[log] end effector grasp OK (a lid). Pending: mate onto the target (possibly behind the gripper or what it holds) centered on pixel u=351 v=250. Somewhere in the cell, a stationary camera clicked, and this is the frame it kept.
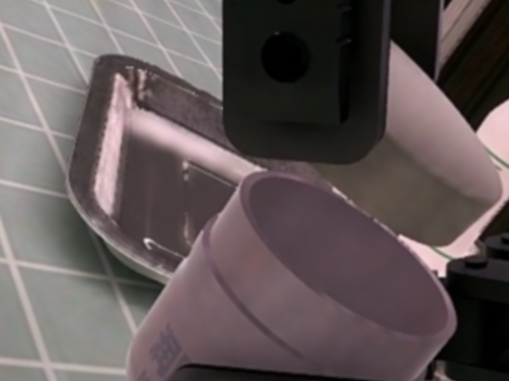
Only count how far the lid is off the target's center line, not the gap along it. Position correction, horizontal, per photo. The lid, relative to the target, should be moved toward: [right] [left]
Right
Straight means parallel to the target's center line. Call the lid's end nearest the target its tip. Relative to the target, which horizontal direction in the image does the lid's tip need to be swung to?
Right
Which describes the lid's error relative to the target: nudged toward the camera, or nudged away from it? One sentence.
It's nudged away from the camera.
